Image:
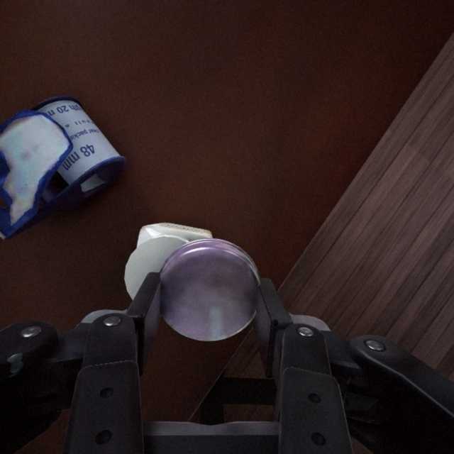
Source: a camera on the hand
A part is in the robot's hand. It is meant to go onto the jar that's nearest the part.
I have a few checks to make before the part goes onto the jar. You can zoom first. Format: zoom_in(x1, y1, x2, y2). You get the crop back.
zoom_in(70, 120, 340, 390)
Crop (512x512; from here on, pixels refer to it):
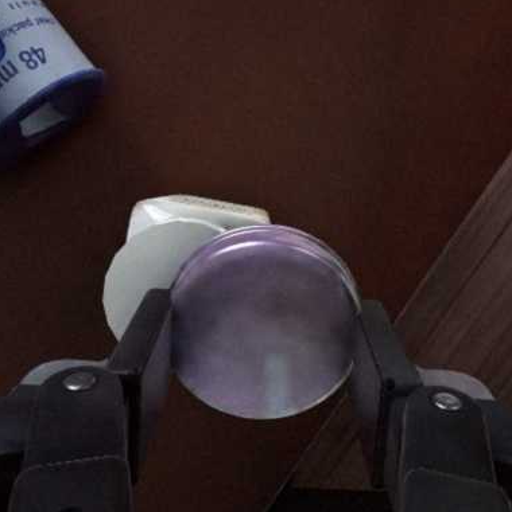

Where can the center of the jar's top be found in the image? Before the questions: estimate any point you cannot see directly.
(180, 296)

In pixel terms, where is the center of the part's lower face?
(264, 313)

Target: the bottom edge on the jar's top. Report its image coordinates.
(181, 372)

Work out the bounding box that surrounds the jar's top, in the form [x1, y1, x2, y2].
[102, 220, 257, 372]

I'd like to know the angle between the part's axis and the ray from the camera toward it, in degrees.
26°

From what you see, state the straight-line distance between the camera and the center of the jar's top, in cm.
15.0 cm

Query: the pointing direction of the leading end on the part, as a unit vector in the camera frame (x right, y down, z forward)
[-0.05, -0.26, 0.96]

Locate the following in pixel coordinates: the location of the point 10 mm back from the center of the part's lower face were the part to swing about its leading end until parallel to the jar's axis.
(264, 324)

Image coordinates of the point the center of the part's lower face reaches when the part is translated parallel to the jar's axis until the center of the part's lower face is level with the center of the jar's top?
(264, 301)

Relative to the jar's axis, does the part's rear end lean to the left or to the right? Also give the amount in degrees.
0°

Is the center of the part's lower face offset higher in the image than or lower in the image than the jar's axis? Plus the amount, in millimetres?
Lower, 1.5 mm

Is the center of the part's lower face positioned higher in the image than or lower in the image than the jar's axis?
Lower

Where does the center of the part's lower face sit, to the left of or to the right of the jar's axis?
Right

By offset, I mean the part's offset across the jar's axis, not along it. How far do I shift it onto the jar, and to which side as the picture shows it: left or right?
21.0 mm to the left

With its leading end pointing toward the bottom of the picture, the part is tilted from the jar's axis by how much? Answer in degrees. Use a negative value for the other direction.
-13

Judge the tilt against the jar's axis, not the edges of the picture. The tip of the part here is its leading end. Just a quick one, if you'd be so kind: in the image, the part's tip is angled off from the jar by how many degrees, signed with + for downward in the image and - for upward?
-13°

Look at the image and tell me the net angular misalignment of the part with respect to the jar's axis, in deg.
13°
